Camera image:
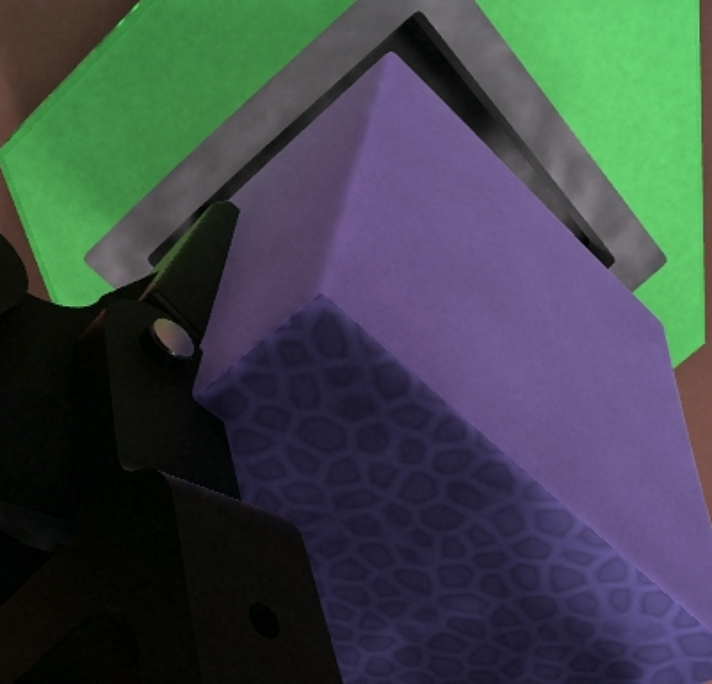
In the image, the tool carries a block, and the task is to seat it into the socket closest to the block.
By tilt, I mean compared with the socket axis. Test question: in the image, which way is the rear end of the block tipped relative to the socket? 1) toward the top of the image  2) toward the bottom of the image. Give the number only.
2
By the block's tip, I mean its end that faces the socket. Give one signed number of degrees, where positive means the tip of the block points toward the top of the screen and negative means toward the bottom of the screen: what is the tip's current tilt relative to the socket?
12
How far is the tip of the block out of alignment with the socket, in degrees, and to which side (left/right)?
17 degrees, right
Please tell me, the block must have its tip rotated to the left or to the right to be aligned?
To the left.
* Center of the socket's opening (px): [392, 260]
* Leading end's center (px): [387, 309]
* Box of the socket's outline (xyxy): [144, 0, 617, 467]
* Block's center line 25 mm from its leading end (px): [370, 410]
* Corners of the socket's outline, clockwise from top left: [144, 259], [413, 0], [617, 261], [375, 467]
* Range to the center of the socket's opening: 16.3 cm
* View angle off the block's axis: 35°
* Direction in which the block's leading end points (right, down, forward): [0.15, -0.59, 0.79]
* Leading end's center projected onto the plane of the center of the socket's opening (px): [359, 261]
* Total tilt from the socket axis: 21°
